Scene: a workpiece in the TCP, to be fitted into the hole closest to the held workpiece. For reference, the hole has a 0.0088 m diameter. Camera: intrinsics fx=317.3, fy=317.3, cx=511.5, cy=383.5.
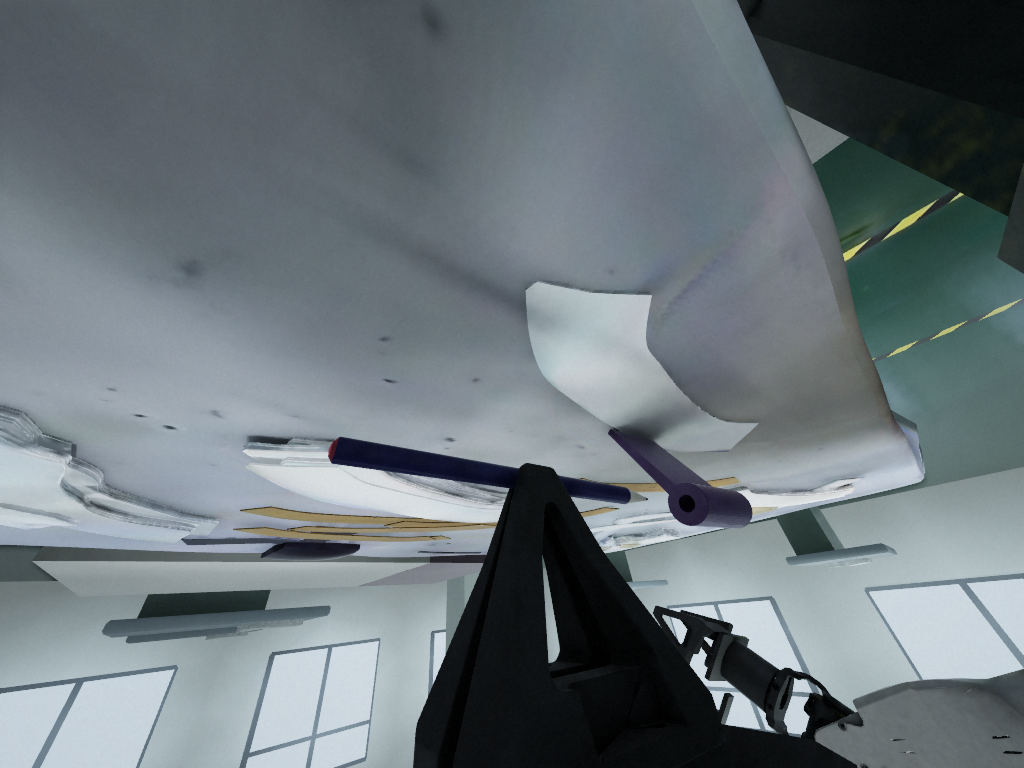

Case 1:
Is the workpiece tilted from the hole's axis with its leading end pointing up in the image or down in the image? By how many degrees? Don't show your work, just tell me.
down, 1.5 deg
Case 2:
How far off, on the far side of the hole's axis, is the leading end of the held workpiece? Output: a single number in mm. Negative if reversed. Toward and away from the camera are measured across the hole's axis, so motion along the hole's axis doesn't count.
2.3
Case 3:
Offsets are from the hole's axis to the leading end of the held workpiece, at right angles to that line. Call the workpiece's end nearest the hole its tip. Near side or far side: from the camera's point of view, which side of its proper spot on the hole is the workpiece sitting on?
Far side
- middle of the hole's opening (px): (686, 503)
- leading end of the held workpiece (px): (647, 499)
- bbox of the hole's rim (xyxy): [678, 494, 694, 512]
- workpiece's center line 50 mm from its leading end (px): (572, 487)
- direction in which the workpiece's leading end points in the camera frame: [0.84, 0.27, 0.48]
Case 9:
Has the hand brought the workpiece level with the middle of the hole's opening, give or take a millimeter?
no
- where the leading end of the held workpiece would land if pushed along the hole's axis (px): (682, 503)
